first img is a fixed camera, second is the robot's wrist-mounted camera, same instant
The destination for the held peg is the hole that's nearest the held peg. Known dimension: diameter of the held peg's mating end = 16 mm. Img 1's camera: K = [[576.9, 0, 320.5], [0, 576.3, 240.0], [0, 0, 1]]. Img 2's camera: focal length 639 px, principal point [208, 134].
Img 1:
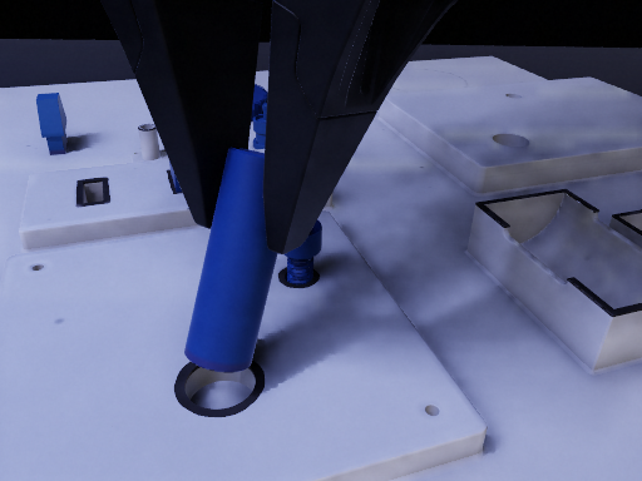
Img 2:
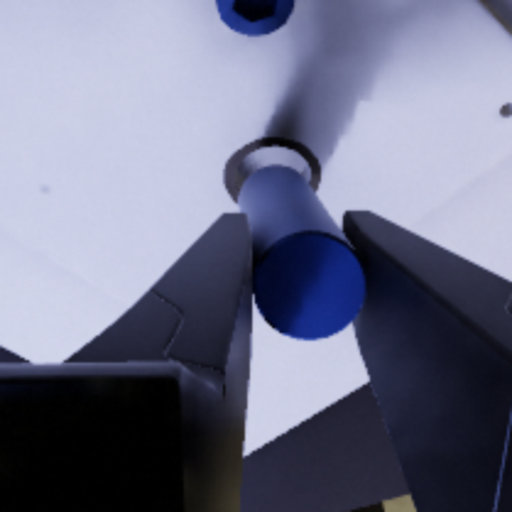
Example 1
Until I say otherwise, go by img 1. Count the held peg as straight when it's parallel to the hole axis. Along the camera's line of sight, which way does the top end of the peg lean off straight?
Away from the camera

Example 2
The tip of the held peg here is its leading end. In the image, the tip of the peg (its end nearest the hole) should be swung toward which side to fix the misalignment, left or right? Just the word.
right

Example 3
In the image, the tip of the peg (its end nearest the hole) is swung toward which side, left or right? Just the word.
left
